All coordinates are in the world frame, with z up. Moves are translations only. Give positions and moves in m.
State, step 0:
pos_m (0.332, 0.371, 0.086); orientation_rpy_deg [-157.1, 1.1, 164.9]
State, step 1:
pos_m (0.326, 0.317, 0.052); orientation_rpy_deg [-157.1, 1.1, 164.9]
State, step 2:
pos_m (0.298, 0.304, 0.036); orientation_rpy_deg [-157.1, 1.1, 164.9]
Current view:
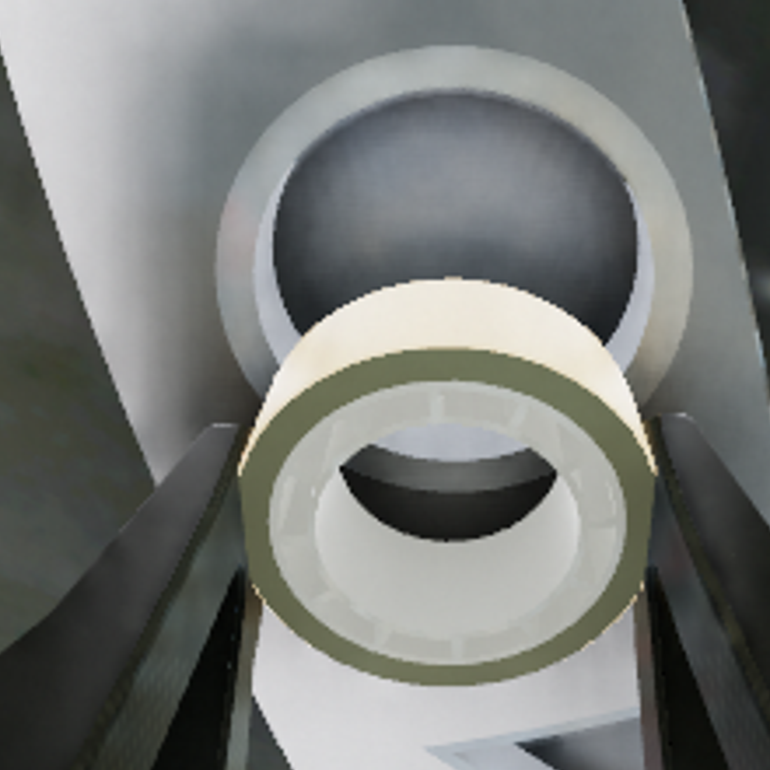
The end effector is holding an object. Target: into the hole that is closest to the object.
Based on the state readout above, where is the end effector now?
(0.298, 0.304, 0.036)
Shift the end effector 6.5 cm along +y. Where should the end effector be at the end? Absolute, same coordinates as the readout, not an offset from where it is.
(0.298, 0.369, 0.036)
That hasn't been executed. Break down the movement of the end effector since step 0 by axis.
(-0.034, -0.067, -0.050)
